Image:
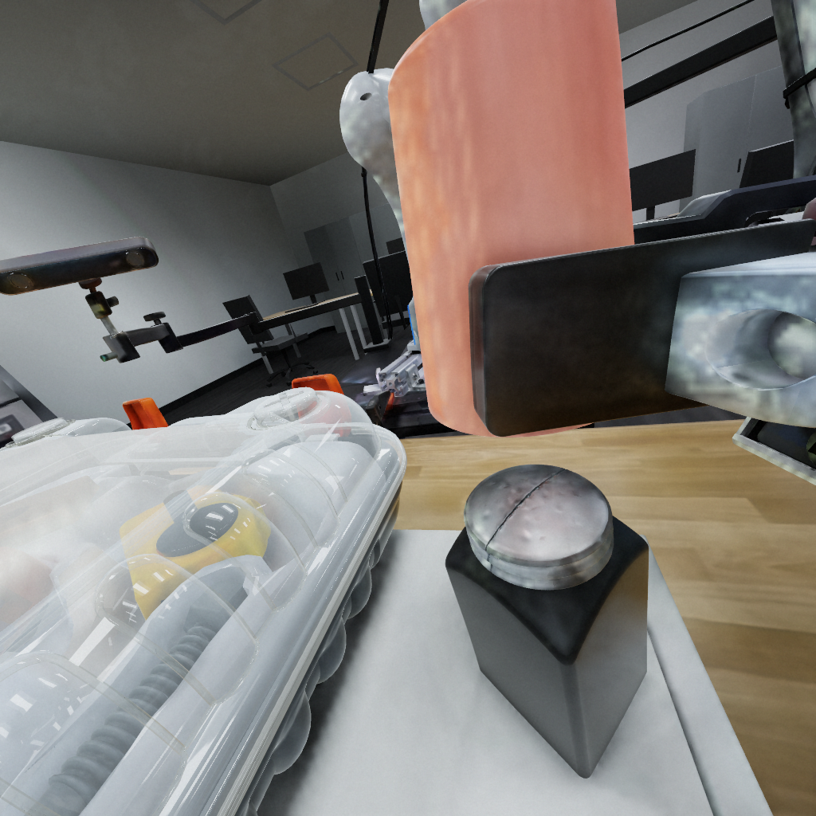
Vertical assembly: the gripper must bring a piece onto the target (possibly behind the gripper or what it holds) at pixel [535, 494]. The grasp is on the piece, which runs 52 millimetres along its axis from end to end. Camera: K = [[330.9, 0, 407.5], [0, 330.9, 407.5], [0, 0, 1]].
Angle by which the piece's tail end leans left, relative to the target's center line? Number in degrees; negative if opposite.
0
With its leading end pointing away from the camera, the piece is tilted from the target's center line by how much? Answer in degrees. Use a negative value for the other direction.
+1
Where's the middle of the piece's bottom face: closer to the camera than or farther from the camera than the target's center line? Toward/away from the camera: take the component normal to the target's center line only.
Farther
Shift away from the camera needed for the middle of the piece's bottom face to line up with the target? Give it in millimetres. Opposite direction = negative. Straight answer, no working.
-5.4
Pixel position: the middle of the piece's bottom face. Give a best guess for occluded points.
x=524, y=385
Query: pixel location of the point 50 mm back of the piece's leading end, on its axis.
x=490, y=70
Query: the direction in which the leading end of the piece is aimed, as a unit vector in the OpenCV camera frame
[0.25, 0.87, 0.42]
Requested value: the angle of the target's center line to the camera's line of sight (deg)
49°
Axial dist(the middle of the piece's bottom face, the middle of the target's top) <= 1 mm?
No
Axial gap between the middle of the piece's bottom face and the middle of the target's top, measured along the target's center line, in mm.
23.9 mm
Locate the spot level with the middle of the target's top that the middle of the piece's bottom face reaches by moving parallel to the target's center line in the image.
x=535, y=478
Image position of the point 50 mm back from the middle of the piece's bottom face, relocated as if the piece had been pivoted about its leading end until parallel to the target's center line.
x=490, y=74
